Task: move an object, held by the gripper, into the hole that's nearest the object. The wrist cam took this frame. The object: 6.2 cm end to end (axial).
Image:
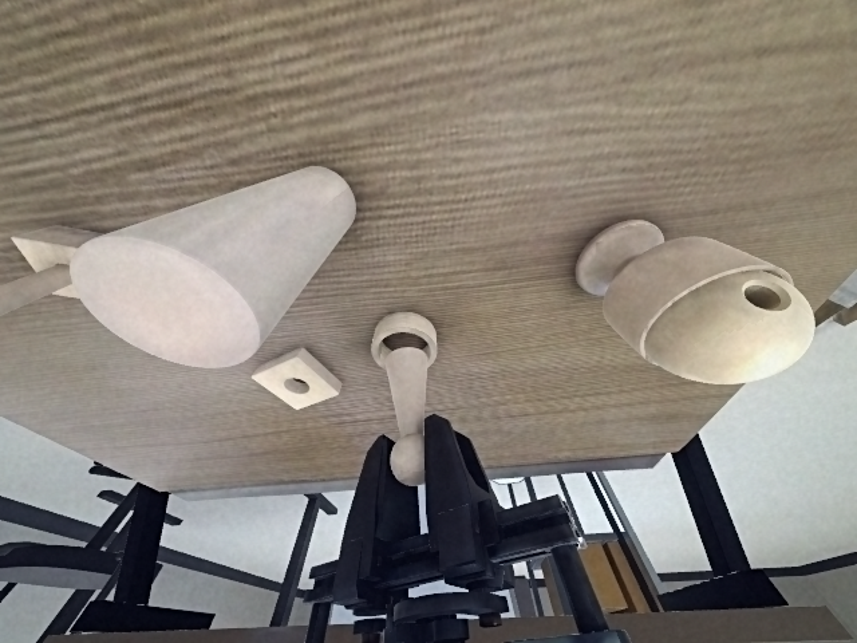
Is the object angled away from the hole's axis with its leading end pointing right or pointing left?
left
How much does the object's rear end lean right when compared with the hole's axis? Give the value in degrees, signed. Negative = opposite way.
7
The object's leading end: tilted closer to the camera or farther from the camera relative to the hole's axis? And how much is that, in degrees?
6 degrees closer
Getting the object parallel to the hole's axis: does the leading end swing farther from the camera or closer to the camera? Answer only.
farther
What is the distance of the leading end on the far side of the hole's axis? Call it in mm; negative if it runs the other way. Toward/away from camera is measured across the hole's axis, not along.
-5.4
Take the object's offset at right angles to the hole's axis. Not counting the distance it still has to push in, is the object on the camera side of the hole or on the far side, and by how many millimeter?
On the camera side, 5.4 mm.
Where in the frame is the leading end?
(406, 360)
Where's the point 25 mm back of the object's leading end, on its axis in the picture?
(409, 400)
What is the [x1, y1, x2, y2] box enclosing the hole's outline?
[377, 332, 430, 370]
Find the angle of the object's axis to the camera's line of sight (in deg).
53
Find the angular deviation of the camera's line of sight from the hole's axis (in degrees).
45
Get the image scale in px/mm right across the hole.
1.6
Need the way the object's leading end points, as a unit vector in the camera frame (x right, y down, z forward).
[-0.12, -0.69, 0.71]
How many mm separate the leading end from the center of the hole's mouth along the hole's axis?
11.4 mm
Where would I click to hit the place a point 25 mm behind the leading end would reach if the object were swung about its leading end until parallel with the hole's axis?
(404, 397)
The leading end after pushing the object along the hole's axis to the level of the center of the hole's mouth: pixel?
(407, 346)
